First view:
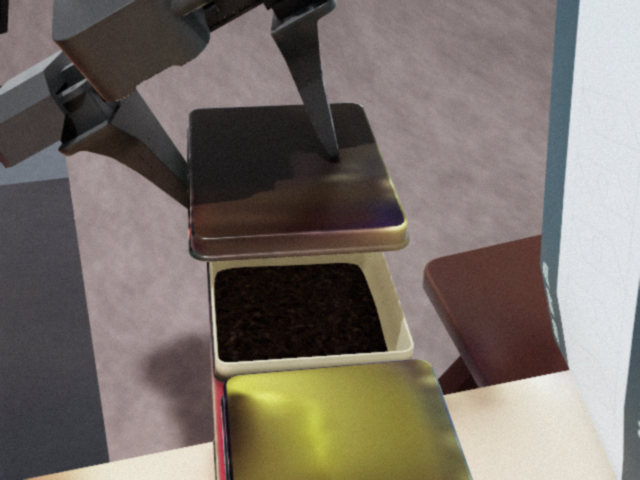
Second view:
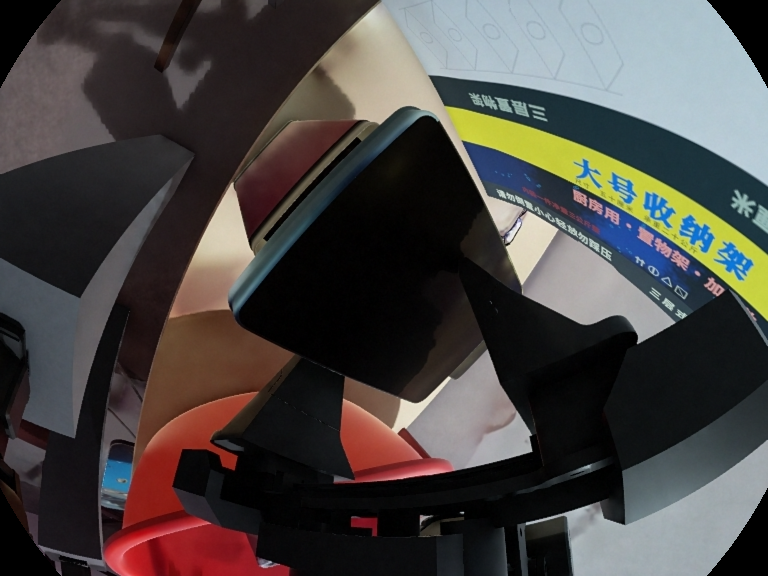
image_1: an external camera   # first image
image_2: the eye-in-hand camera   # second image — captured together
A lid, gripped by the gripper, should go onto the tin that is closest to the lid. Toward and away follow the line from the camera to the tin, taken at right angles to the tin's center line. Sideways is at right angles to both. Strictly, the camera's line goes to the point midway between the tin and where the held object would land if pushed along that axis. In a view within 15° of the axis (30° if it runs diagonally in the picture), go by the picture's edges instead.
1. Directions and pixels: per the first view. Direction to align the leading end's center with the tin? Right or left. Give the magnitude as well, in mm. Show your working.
Leading end at (287, 181), tin at (301, 275)
Gap along the axis ≈ 47.9 mm
Pushed straight on, it lands at (286, 263)
Its miss has a component of 14.7 px left
Scale that way ≈ 2.0 px/mm
Offset = 14.7 / 2.0 = 7.4 mm
So: 7.4 mm right
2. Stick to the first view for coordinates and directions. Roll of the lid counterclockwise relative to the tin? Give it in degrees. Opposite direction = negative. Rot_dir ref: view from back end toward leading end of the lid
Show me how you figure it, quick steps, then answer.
Across its leading end, its midline runs from (187, 186) to (385, 177)
Matched to the tin, that would run from (187, 187) to (385, 176)
So it's rolled about 0°
So: 0
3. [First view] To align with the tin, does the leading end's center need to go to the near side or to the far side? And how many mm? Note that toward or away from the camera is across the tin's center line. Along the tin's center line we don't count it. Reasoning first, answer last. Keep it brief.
The first view: leading end at (287, 181), tin at (301, 275)
The second view: leading end at (411, 290), tin at (382, 251)
Let g be the gap along the axis, d the offset away from the first view's camera, and s the offset to the right in the first view
s ≈ -7.4 mm
In the first view it looks 44.4 mm out along the axis: 0.8 g + 0.6 d + 0.01 s = 44.4
In the second view it looks 20.7 mm out along the axis: 0.62 g - 0.77 d + 0.16 s = 20.7
Solving: g = 48.0 mm, d = 10.2 mm
So: 10.2 mm to the near side
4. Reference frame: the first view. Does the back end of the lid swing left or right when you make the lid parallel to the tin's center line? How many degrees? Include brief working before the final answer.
Leading end at (287, 181)
10 mm back along its center line: (287, 163)
If it were straight, that would be at (288, 163)
The difference has a component of 0.3 px left
At about 2.13 px/mm, that's 0.3 / 2.13 = 0.1 mm
Its back end leans asin(0.1 / 10) = 1° that way, so its leading end points right
So: 1 deg right
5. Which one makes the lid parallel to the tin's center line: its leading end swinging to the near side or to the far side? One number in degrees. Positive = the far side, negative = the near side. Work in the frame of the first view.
1
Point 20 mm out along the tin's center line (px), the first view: (301, 242)
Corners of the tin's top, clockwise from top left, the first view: (205, 213), (368, 205), (417, 351), (214, 365)
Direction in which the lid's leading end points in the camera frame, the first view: [-0.02, 0.83, 0.56]
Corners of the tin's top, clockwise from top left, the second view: (374, 115), (470, 252), (387, 343), (247, 252)
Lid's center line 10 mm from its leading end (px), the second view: (424, 302)
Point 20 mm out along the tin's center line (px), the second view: (400, 265)
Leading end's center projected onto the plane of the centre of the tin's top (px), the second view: (363, 248)
